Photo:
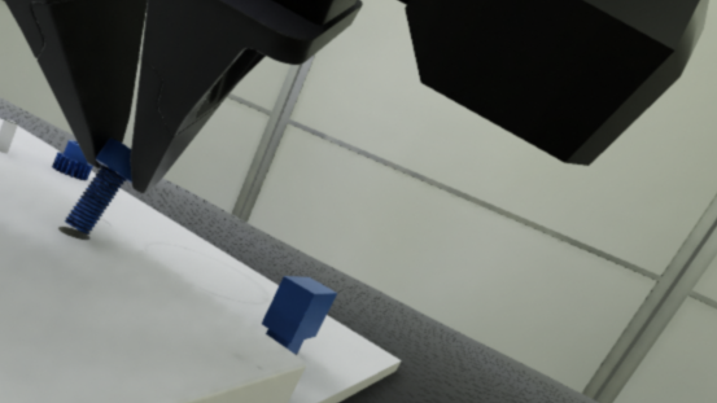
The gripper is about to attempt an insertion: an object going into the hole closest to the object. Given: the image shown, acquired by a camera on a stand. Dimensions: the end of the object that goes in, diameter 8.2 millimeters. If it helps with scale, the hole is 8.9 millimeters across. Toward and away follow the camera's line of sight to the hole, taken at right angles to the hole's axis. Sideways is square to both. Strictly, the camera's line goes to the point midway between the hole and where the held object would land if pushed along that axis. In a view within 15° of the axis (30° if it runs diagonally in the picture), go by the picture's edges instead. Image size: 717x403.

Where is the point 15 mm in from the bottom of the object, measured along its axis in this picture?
[105, 185]

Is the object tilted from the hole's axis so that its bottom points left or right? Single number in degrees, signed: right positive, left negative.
-11.7

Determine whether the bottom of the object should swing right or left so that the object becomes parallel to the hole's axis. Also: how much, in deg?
11.7° right

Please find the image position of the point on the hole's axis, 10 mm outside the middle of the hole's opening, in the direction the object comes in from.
[87, 202]

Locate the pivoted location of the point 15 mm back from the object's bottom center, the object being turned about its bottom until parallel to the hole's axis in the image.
[95, 181]

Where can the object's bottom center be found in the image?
[76, 227]

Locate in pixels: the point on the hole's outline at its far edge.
[76, 229]

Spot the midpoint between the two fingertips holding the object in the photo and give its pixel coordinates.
[121, 173]

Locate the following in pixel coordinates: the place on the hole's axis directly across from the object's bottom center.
[76, 227]

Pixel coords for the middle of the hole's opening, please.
[74, 232]

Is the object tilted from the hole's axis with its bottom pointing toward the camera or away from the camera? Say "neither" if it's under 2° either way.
toward

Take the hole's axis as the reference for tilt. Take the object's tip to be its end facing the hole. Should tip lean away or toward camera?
away

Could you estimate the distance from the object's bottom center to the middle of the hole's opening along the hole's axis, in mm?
1.7

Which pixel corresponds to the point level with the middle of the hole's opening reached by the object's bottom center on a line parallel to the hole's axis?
[74, 232]

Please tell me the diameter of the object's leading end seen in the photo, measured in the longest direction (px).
30

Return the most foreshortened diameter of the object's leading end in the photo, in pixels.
2

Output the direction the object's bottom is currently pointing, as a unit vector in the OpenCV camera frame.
[-0.52, 0.85, -0.11]

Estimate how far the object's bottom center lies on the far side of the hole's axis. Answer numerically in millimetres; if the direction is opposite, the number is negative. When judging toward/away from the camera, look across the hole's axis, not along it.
0.0
